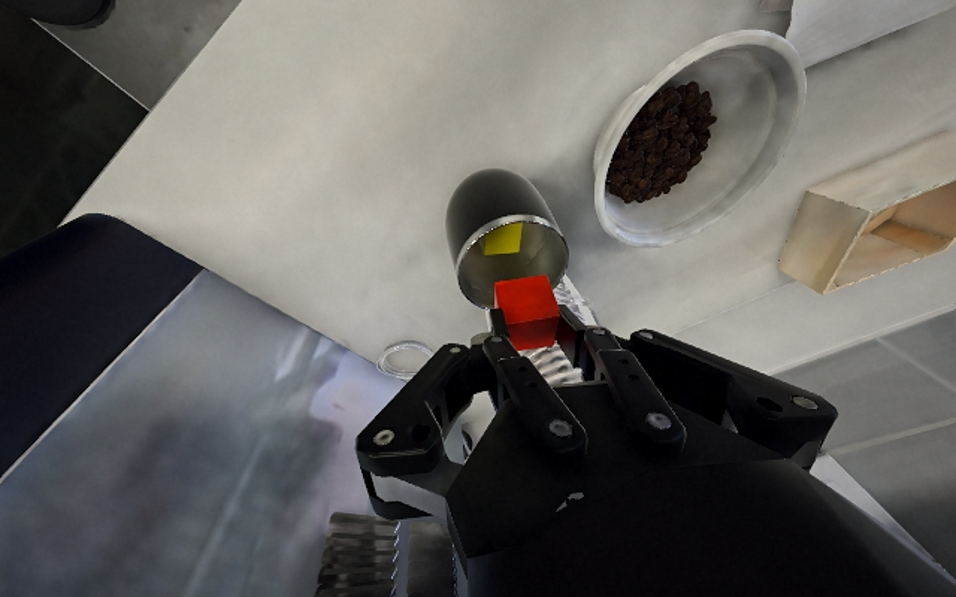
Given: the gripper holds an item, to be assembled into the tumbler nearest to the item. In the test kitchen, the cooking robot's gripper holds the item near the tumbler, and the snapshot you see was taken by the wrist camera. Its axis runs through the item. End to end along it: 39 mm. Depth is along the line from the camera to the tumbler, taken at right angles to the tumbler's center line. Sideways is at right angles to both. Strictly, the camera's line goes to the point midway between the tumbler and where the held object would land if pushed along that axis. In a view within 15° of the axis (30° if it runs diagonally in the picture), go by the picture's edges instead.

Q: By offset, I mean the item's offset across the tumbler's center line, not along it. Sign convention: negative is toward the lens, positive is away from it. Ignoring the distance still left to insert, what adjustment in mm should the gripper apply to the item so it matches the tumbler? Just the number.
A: -9

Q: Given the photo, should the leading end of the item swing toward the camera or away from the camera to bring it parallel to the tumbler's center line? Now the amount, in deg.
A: away, 5°

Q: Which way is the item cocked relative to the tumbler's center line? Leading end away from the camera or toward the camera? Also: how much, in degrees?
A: toward, 5°

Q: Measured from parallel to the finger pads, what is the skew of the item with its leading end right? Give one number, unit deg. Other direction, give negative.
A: 0

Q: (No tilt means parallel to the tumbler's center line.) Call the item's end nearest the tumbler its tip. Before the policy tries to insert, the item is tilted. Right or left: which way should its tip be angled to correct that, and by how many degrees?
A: Left, 7 degrees

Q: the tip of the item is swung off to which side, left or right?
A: right

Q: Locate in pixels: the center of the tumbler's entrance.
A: (513, 272)

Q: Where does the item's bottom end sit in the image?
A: (518, 292)

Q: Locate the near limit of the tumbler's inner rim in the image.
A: (496, 227)

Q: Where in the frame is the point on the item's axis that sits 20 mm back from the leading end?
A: (523, 315)

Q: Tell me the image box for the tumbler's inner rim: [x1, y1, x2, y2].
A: [459, 222, 567, 310]

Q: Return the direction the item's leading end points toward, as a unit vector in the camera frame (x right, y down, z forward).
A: [-0.07, -0.76, 0.64]

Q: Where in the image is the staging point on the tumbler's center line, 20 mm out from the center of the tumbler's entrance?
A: (521, 290)

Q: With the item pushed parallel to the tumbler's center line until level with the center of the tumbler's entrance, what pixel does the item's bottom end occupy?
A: (514, 281)

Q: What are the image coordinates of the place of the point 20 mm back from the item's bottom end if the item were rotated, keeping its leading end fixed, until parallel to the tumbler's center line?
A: (526, 312)
